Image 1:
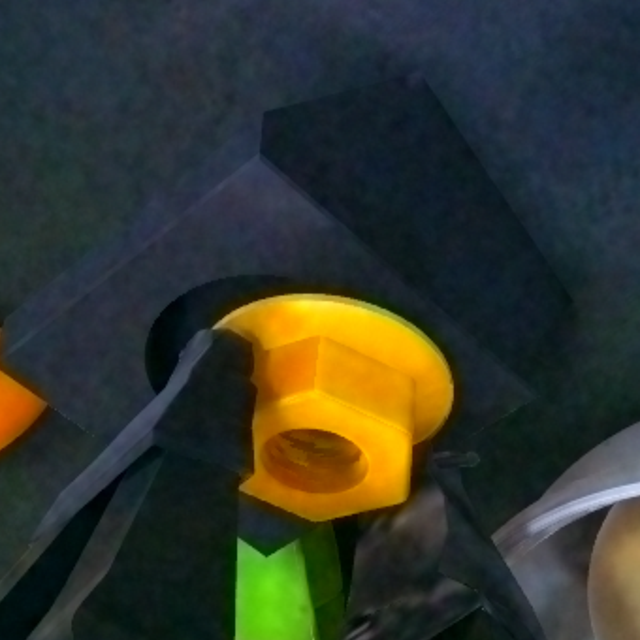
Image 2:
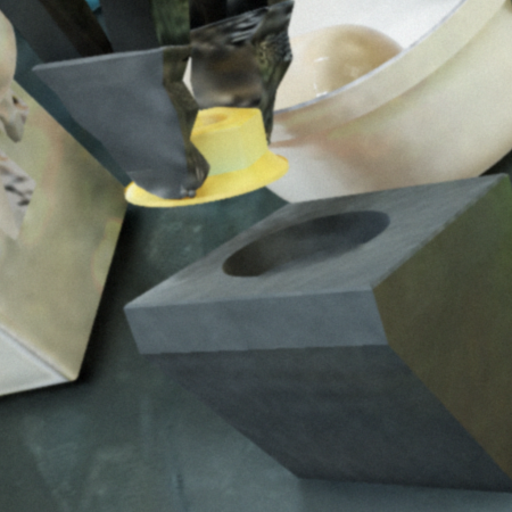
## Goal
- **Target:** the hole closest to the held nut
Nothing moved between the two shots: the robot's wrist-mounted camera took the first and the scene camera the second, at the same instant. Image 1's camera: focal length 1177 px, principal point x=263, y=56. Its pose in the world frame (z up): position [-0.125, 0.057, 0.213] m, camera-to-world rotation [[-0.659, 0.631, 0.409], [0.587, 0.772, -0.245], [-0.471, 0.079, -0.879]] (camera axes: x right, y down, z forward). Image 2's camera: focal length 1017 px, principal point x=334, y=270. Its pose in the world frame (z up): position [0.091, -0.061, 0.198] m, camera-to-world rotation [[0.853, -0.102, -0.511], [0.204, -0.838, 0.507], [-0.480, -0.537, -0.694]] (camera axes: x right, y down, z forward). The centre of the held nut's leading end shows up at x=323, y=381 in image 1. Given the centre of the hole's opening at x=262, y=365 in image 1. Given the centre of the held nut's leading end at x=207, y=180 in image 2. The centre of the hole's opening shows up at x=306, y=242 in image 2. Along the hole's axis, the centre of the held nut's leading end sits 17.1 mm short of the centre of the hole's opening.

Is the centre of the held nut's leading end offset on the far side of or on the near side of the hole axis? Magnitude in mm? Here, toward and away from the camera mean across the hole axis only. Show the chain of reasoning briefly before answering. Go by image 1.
Image 1: leading end at x=323, y=381, hole at x=262, y=365
Image 2: leading end at x=207, y=180, hole at x=306, y=242
Let g be the gap along the axis, d the offset away from image 1's camera, and s the offset to the right in image 1
s ≈ 8.9 mm
In image 1 it looks 1.5 mm out along the axis: 0.71 g + 0.7 d - 0.02 s = 1.5
In image 2 it looks -15.8 mm across the axis (right is positive): 0.99 d - 0.12 s = -15.8
Solving: g = 17.0 mm, d = -14.9 mm
Answer: near side, 14.9 mm
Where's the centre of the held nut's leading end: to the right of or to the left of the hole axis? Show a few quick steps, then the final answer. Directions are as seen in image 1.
Leading end at x=323, y=381, hole at x=262, y=365
Gap along the axis ≈ 17.1 mm
Pushed straight in, it lands at x=324, y=294
Its miss has a component of 59.3 px right
Scale that way ≈ 6.65 px/mm
Offset = 59.3 / 6.65 = 8.9 mm
Answer: right
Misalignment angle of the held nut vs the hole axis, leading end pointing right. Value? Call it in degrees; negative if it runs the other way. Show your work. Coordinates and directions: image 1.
Leading end at x=323, y=381
10 mm back along its center line: x=316, y=445
If it were straight, that would be at x=323, y=440
The difference has a component of 6.4 px left
At about 7.86 px/mm, that's 6.4 / 7.86 = 0.8 mm
Its back end leans asin(0.8 / 10) = 5° that way, so its leading end points right
Answer: 5
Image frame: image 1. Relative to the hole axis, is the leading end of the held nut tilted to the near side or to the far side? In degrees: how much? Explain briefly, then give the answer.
If it were straight, the held nut would be seen about 46° from end-on
It's seen about 52° from end-on
Its back end leans 52 - 46 = 6° to the far side, so its leading end points to the near side
Answer: near side, 6 degrees
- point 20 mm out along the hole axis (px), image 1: x=254, y=470
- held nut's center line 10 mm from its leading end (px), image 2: x=198, y=133
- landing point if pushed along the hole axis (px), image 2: x=232, y=256
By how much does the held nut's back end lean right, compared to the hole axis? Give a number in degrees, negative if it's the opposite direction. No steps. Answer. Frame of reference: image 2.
7
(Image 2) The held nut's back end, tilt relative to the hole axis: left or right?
right
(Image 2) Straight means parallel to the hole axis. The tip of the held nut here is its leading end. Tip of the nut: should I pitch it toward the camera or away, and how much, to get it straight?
Toward, 4°
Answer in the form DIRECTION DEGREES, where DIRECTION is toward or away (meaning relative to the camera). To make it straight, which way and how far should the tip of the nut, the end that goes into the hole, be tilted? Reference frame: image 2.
toward 4
